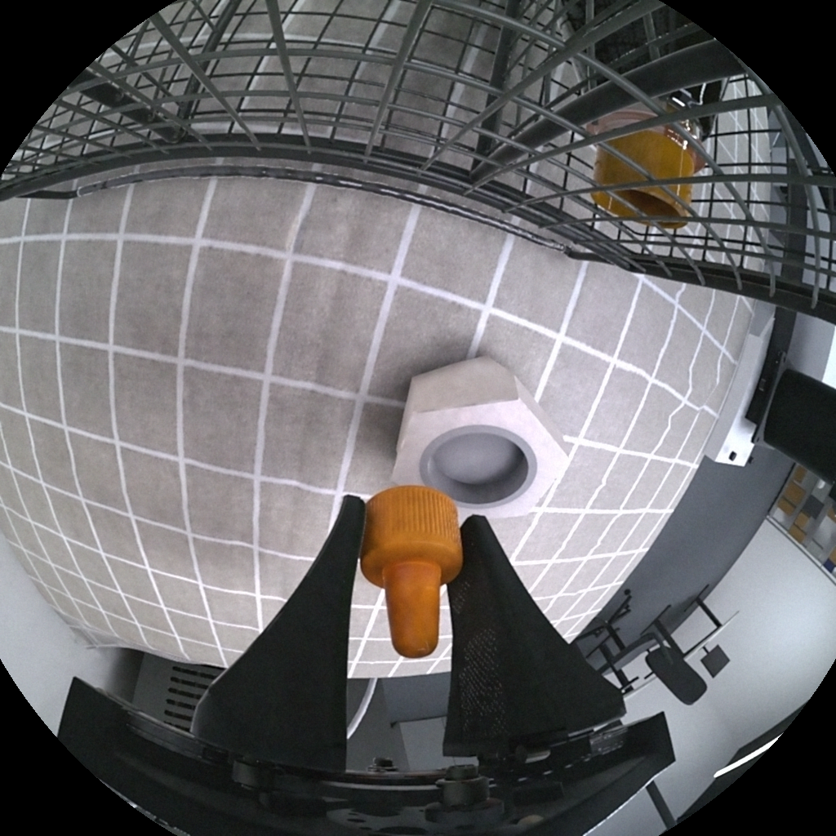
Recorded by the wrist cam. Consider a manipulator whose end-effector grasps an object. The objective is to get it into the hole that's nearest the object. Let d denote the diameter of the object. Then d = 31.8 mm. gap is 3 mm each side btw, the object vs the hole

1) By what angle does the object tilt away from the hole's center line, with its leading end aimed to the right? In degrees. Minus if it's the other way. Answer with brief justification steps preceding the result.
Leading end at (409, 519)
30 mm back along its center line: (413, 601)
If it were straight, that would be at (392, 604)
The difference has a component of 21.6 px to the right
At about 3.73 px/mm, that's 21.6 / 3.73 = 5.8 mm
Its tail end leans asin(5.8 / 30) = 11° that way, so its leading end points to the left
So: -11

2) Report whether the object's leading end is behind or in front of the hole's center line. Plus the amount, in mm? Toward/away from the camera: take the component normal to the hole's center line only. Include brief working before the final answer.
Leading end at (409, 519), hole at (478, 472)
Gap along the axis ≈ 24.2 mm
Pushed straight in, it lands at (419, 467)
Its miss has a component of 0.9 px away from the viewer
Scale that way ≈ 1.9 px/mm
Offset = 0.9 / 1.9 = 0.5 mm
So: 0.5 mm behind

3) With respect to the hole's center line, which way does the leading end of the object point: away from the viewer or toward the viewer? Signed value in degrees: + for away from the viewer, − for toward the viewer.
+5

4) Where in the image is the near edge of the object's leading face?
(408, 483)

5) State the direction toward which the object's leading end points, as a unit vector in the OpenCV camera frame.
[-0.06, -0.52, 0.85]

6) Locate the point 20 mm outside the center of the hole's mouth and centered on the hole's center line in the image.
(477, 514)

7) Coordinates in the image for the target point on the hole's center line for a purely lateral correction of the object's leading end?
(477, 525)
